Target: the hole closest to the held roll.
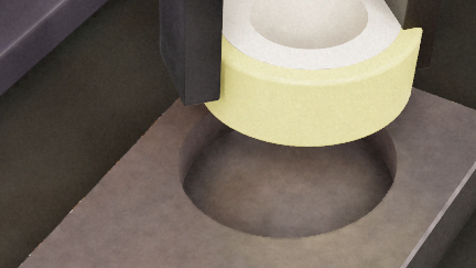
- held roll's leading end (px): (302, 81)
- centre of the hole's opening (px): (285, 159)
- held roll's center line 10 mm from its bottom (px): (304, 42)
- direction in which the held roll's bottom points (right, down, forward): [0.10, 0.68, 0.73]
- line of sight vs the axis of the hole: 42.3°

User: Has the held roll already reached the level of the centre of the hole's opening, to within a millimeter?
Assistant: no
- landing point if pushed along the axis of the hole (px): (302, 125)

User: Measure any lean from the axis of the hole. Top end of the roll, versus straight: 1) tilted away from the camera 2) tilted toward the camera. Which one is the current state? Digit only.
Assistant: 1

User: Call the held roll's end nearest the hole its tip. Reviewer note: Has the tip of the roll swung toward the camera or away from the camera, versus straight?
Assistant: The tip has swung 3.1° toward the camera.

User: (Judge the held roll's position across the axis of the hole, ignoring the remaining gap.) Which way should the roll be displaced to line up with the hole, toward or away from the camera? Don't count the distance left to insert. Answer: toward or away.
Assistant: toward

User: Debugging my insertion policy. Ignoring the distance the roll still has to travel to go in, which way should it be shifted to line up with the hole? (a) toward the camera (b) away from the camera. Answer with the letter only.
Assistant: a

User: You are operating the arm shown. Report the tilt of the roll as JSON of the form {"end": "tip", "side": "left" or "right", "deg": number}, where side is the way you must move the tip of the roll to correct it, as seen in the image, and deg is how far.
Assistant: {"end": "tip", "side": "right", "deg": 3.2}

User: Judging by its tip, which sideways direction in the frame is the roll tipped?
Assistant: Left
